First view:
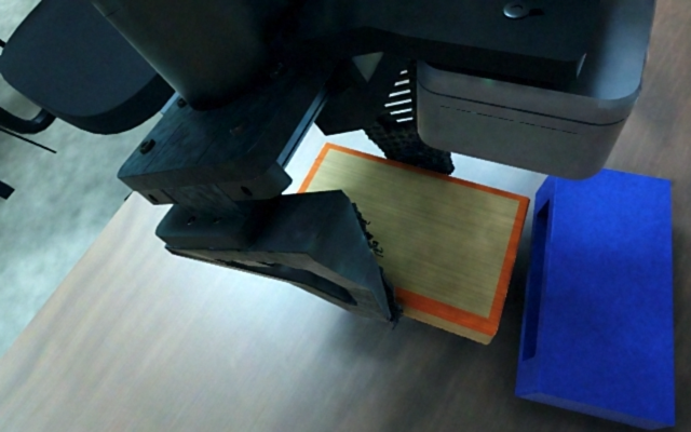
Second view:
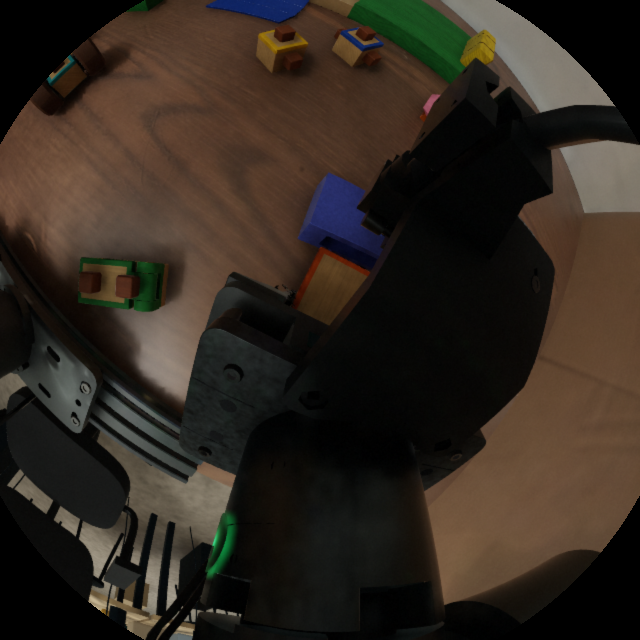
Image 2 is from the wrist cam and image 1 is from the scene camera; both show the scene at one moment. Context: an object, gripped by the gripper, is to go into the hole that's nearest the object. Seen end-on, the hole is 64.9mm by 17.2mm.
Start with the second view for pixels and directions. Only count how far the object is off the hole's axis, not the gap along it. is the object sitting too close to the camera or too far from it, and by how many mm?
too close to the camera, 2.3 mm
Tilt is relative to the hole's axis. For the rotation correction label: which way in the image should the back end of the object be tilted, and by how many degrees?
Right, 9°
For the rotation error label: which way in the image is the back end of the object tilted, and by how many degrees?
Left, 9°
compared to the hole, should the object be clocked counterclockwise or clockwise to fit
clockwise
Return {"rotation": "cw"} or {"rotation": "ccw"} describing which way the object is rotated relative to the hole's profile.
{"rotation": "ccw"}
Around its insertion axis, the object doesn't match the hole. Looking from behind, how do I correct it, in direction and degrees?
Clockwise by 10°
